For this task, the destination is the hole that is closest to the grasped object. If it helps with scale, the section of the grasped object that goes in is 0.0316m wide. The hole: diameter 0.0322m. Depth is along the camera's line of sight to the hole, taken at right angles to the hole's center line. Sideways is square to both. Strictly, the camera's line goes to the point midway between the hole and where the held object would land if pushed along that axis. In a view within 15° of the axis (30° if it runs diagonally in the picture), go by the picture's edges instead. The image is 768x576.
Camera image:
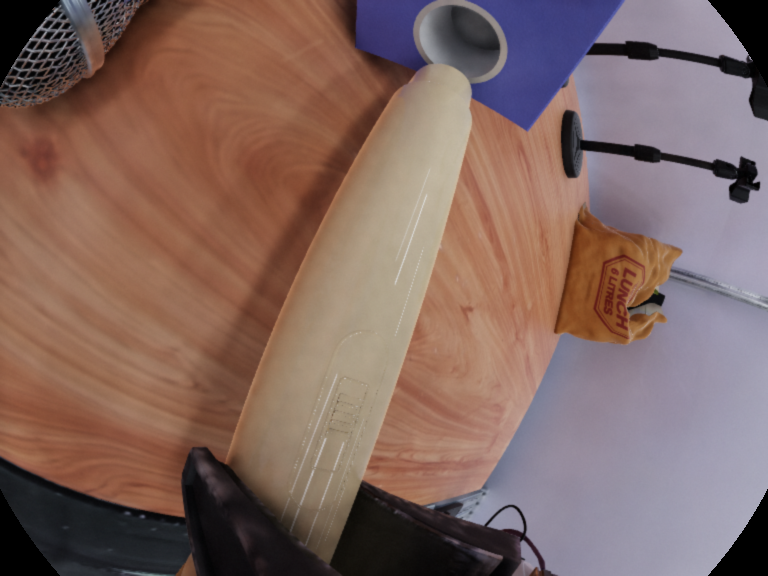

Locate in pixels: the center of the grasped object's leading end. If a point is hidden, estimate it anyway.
[442, 87]

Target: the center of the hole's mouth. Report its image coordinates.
[458, 42]

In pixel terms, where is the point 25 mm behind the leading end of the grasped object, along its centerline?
[427, 121]

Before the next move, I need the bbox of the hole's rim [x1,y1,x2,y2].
[419, 5, 500, 77]

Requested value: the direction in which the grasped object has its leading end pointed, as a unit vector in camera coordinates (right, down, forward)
[0.33, -0.90, 0.27]

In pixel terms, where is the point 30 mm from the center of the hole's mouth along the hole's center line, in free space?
[423, 75]

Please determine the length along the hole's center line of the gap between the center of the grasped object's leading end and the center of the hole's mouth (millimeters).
3 mm

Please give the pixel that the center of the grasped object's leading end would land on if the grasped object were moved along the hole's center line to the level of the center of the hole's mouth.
[445, 83]

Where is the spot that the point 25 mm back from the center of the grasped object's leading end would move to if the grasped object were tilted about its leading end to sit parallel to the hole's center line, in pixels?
[414, 118]

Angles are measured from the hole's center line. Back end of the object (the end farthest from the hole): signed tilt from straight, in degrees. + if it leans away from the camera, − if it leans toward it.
-6.9°

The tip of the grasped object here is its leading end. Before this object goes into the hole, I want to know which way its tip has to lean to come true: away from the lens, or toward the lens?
Toward the lens

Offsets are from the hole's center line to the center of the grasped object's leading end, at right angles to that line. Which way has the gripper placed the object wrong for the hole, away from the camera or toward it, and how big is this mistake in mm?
Away from the camera, 21 mm.

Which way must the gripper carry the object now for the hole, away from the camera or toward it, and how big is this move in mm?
Toward the camera, 21 mm.

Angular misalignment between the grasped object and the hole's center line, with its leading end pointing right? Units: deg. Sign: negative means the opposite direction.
-9.4

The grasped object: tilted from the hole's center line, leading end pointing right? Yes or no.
no
